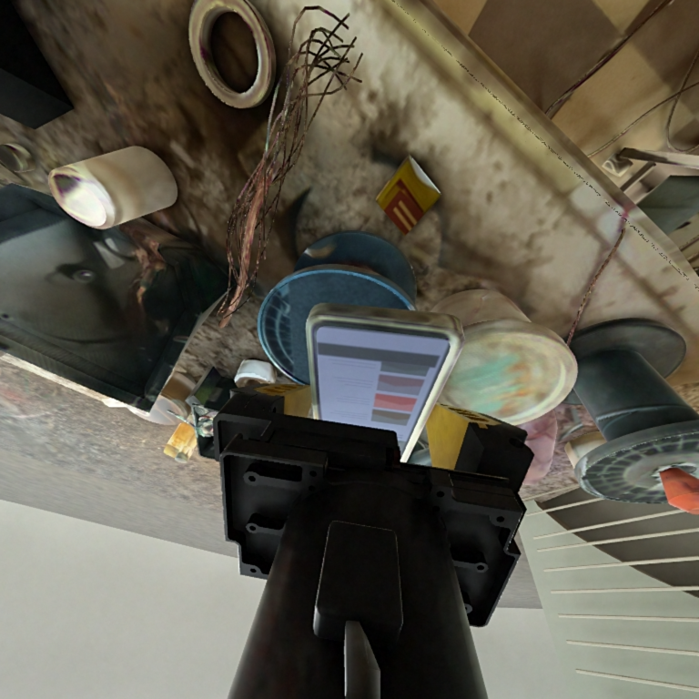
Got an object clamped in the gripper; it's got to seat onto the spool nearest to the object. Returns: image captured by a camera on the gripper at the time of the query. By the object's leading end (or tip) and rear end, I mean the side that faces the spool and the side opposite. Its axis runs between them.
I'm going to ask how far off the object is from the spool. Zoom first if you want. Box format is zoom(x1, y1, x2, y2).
zoom(200, 140, 560, 500)
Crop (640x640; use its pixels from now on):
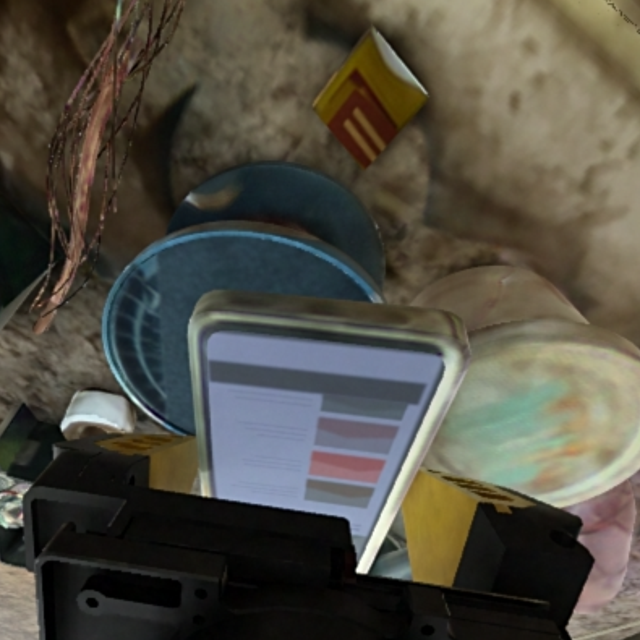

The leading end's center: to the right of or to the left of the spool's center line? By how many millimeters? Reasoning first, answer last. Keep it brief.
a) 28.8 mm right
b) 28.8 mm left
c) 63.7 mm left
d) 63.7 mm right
Leading end at x=300, y=462, spool at x=247, y=362
Gap along the axis ≈ 40.4 mm
Pushed straight on, it lands at x=305, y=392
Its miss has a component of 62.3 px to the right
Scale that way ≈ 2.16 px/mm
Offset = 62.3 / 2.16 = 28.8 mm
Answer: a

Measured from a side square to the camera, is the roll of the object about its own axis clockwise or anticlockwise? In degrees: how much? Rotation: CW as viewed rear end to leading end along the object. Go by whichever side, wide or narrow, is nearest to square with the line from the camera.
clockwise, 2 deg

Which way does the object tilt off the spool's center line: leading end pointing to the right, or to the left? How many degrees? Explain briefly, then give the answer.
Leading end at x=300, y=462
10 mm back along its center line: x=297, y=484
If it were straight, that would be at x=298, y=483
The difference has a component of 0.3 px to the left
At about 2.54 px/mm, that's 0.3 / 2.54 = 0.1 mm
Its rear end leans asin(0.1 / 10) = 1° that way, so its leading end points to the right
Answer: right, 1 deg

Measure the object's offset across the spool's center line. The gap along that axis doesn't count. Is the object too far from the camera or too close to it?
Too far from the camera, by 13.6 mm.

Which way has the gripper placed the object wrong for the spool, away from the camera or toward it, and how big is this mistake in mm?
Away from the camera, 13.6 mm.

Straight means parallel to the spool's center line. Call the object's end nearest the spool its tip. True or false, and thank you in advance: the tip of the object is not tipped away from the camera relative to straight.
True

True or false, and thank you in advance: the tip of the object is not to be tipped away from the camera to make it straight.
False
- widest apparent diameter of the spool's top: 283 px
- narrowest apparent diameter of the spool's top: 210 px
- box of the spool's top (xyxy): [109, 235, 389, 448]
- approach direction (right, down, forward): [0.12, -0.68, 0.73]
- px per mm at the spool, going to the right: 2.2
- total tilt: 4 deg
